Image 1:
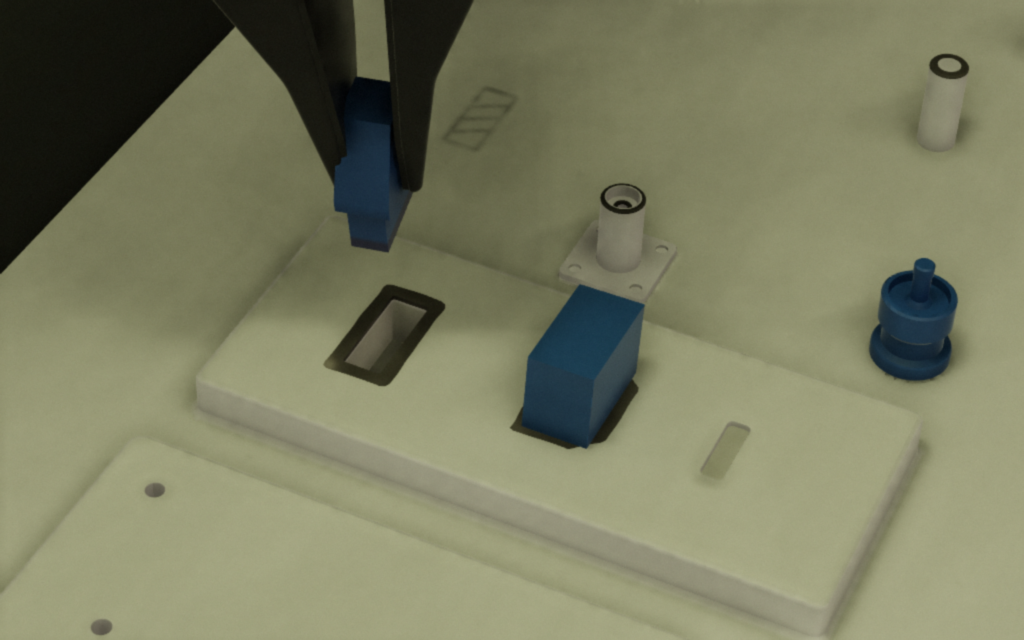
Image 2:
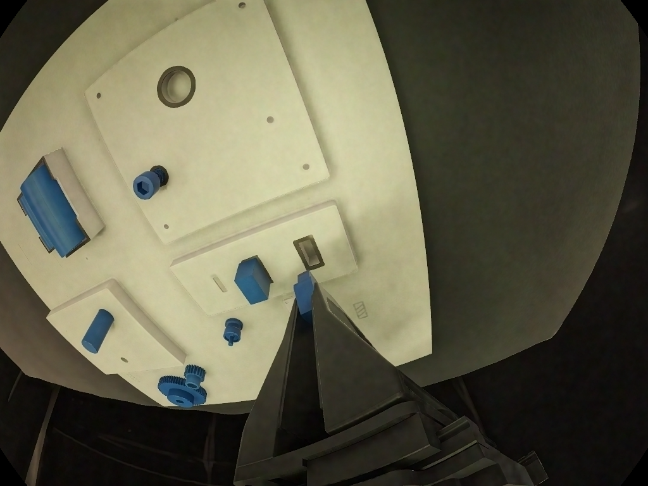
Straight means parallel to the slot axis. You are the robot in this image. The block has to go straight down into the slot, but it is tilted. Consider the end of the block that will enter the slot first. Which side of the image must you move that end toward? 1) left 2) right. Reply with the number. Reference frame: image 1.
1

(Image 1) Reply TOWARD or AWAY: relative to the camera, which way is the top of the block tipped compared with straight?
TOWARD

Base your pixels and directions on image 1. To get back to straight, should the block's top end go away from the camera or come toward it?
Away

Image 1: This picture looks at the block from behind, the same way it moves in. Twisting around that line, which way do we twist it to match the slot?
Clockwise.
